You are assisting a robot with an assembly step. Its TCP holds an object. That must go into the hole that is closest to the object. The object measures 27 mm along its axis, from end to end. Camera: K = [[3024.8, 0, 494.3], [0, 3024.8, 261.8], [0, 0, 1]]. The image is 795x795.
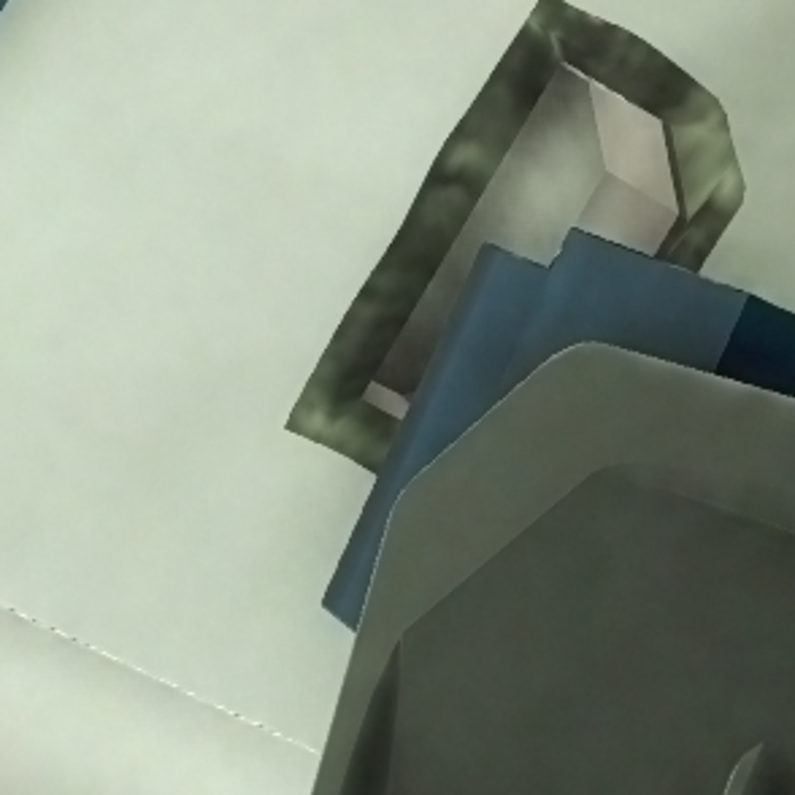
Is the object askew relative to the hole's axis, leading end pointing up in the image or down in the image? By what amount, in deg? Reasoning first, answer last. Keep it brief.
Leading end at (486, 458)
10 mm back along its center line: (576, 511)
If it were straight, that would be at (568, 533)
The difference has a component of 20.2 px up in the image
At about 22.77 px/mm, that's 20.2 / 22.77 = 0.9 mm
Its tail end leans asin(0.9 / 10) = 5° that way, so its leading end points down in the image
=> down, 5°

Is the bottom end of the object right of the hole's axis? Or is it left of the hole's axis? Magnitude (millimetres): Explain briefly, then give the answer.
Leading end at (486, 458), hole at (544, 278)
Gap along the axis ≈ 8.5 mm
Pushed straight in, it lands at (424, 402)
Its miss has a component of 120.2 px left
Scale that way ≈ 20.15 px/mm
Offset = 120.2 / 20.15 = 6.0 mm
=> left, 6.0 mm

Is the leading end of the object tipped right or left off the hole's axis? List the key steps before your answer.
Leading end at (486, 458)
10 mm back along its center line: (576, 511)
If it were straight, that would be at (568, 533)
The difference has a component of 8.6 px right
At about 22.73 px/mm, that's 8.6 / 22.73 = 0.4 mm
Its tail end leans asin(0.4 / 10) = 2° that way, so its leading end points left
=> left

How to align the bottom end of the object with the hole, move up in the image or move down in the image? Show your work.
Leading end at (486, 458), hole at (544, 278)
Gap along the axis ≈ 8.5 mm
Pushed straight in, it lands at (424, 402)
Its miss has a component of 111.3 px down in the image
Scale that way ≈ 20.37 px/mm
Offset = 111.3 / 20.37 = 5.5 mm
=> up
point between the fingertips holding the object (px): (640, 493)
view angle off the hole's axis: 26°
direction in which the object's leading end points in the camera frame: [-0.38, -0.16, 0.91]
